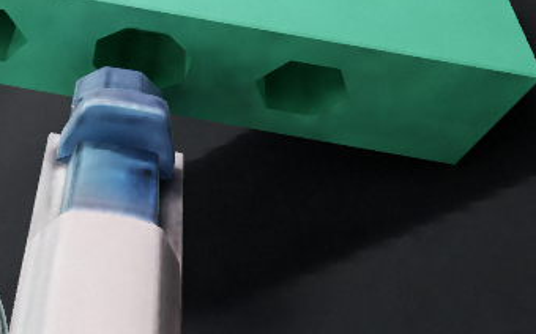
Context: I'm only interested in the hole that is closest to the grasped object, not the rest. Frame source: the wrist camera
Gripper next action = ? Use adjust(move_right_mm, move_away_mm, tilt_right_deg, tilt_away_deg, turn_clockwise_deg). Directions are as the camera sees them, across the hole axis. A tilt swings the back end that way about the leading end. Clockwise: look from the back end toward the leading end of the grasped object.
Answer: adjust(3.7, -6.4, -2, 7, 0)
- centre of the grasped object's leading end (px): [117, 96]
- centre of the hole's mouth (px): [140, 61]
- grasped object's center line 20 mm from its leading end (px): [108, 184]
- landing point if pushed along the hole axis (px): [120, 77]
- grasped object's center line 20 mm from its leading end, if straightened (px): [104, 190]
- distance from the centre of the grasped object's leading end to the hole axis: 7.4 mm
